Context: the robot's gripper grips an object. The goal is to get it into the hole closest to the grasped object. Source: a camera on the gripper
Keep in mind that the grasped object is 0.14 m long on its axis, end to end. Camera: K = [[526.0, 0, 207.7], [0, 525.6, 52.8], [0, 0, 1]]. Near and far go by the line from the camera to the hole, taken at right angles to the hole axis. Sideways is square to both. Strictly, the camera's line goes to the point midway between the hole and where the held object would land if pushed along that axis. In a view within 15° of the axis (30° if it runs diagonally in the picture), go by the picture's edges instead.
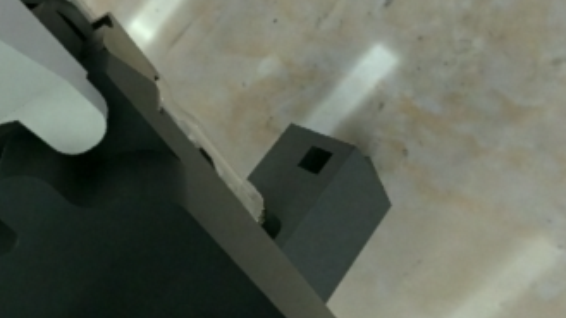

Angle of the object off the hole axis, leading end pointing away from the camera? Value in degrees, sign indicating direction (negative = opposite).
0.5
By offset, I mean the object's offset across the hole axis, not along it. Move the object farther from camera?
No
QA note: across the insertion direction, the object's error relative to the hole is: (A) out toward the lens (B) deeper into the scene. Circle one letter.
B
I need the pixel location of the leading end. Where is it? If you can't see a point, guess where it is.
(253, 217)
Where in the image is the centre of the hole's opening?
(262, 229)
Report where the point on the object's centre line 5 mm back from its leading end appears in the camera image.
(247, 210)
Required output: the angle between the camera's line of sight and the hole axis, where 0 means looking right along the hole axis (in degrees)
42.1°
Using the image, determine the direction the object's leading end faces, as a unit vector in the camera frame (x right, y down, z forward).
[0.50, 0.70, 0.51]
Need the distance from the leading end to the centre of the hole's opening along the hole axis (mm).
6.1 mm
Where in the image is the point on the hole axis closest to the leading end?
(254, 220)
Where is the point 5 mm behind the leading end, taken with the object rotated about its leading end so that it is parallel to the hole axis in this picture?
(247, 209)
